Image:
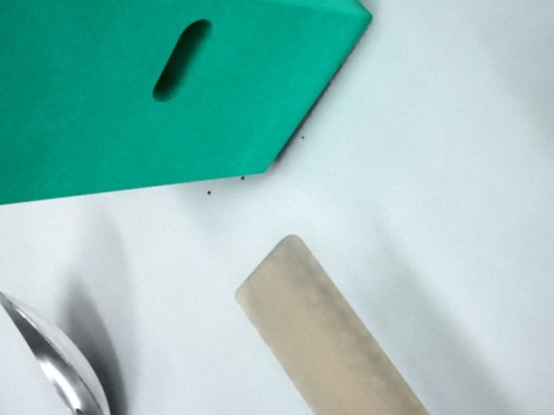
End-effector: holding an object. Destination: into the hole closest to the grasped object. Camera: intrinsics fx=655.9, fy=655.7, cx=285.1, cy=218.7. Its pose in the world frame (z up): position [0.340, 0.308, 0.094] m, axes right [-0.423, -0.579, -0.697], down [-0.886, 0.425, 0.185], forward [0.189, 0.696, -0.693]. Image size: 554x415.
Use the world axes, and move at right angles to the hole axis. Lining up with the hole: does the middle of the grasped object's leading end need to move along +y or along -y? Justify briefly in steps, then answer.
Move right ≈ 7.3 mm, along [0.19, -0.70, -0.69]
Move to the far side ≈ -4.6 mm, along [-0.18, 0.67, -0.72]
y: 7.3 × -0.7 + -4.6 × 0.67 = -8.2 mm
=> -y

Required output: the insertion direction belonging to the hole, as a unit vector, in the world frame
[0.97, 0.26, 0.00]

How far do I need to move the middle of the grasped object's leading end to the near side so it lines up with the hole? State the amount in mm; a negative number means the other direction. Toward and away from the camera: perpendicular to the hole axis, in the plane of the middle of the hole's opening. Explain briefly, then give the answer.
Leading end at (262, 263), hole at (182, 62)
Gap along the axis ≈ 29.3 mm
Pushed straight in, it lands at (152, 108)
Its miss has a component of 19.7 px to the far side
Scale that way ≈ 4.3 px/mm
Offset = 19.7 / 4.3 = 4.6 mm
=> 4.6

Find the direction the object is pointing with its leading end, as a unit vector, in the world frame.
[0.98, 0.20, 0.05]

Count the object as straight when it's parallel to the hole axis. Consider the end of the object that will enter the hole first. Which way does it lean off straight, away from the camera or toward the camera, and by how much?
Toward the camera, 4°

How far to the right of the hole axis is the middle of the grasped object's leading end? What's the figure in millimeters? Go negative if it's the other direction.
-7.3

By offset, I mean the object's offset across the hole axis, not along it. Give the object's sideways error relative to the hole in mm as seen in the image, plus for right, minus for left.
-7.3 mm

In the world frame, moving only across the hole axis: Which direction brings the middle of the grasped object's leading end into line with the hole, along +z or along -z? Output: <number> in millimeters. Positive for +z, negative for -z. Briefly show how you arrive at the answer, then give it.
Move right ≈ 7.3 mm, along [0.19, -0.70, -0.69]
Move to the far side ≈ -4.6 mm, along [-0.18, 0.67, -0.72]
z: 7.3 × -0.69 + -4.6 × -0.72 = -1.7 mm
=> -1.7
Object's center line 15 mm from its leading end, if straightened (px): (329, 358)
